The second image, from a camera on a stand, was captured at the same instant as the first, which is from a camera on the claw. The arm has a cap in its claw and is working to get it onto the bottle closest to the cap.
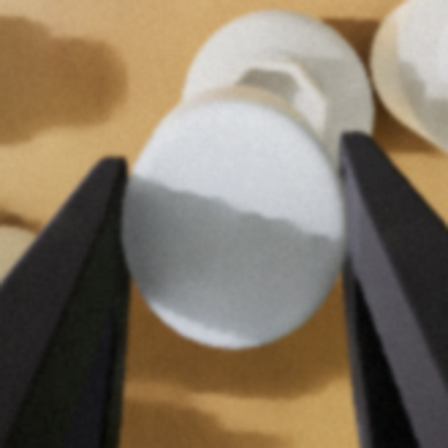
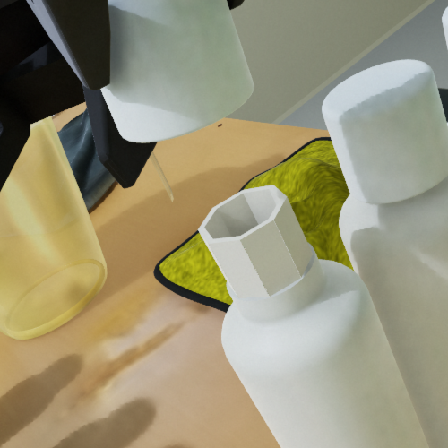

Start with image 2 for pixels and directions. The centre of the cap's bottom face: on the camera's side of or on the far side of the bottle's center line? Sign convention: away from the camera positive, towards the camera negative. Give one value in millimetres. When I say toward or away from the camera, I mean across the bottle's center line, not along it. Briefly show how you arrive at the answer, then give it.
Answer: Leading end at [187, 109], bottle at [241, 212]
Gap along the axis ≈ 25.8 mm
Pushed straight on, it lands at [245, 226]
Its miss has a component of 13.6 px towards the camera
Scale that way ≈ 2.33 px/mm
Offset = 13.6 / 2.33 = 5.8 mm
=> -5.8
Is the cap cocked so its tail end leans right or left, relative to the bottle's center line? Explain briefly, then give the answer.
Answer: Leading end at [187, 109]
10 mm back along its center line: [165, 53]
If it were straight, that would be at [160, 55]
The difference has a component of 5.9 px right
At about 5.95 px/mm, that's 5.9 / 5.95 = 1.0 mm
Its tail end leans asin(1.0 / 10) = 6° that way, so its leading end points left
=> Right
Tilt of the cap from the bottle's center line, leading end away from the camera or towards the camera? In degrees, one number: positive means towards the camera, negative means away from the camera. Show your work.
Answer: If it were straight, the cap would be seen about 72° from end-on
It's seen about 73° from end-on
Its tail end leans 73 - 72 = 1° away from the camera, so its leading end points towards the camera
=> 1
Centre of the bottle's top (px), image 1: [265, 122]
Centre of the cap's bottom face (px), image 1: [235, 186]
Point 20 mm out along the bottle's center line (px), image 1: [254, 136]
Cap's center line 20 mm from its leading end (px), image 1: [235, 217]
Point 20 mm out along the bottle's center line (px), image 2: [199, 126]
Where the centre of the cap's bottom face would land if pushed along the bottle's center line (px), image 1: [251, 159]
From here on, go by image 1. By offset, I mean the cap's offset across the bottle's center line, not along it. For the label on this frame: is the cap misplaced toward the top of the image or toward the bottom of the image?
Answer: Bottom
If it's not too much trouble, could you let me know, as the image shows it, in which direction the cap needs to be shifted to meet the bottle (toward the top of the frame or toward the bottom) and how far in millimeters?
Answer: Toward the top of the frame, 5.5 mm
